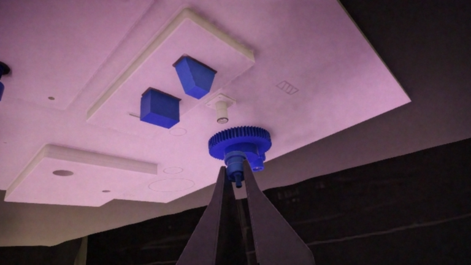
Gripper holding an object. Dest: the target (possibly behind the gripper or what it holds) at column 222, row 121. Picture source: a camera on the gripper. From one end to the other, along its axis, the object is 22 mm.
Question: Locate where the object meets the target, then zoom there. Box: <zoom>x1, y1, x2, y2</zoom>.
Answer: <zoom>180, 80, 300, 200</zoom>
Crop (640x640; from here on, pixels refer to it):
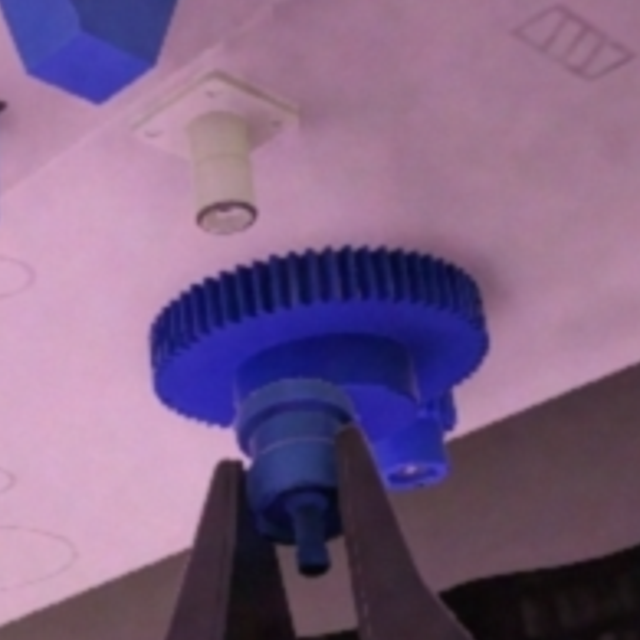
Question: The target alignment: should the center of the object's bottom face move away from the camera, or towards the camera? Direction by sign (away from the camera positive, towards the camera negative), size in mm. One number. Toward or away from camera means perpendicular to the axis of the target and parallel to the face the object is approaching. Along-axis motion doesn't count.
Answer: 5.3
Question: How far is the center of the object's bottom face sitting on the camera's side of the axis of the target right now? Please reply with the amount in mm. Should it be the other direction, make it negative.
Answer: 5.3
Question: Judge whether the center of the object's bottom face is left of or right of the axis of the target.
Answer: Right
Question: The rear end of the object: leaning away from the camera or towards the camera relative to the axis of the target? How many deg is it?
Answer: 16.2° towards
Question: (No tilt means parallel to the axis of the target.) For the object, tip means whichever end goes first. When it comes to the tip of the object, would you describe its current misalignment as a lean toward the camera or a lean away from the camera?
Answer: Away
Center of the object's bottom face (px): [293, 413]
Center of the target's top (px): [227, 219]
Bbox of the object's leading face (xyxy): [234, 375, 353, 449]
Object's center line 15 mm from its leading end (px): [307, 515]
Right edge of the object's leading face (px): [353, 406]
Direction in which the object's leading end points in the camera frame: [-0.11, -0.73, 0.67]
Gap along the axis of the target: 31.2 mm
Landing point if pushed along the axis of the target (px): [265, 195]
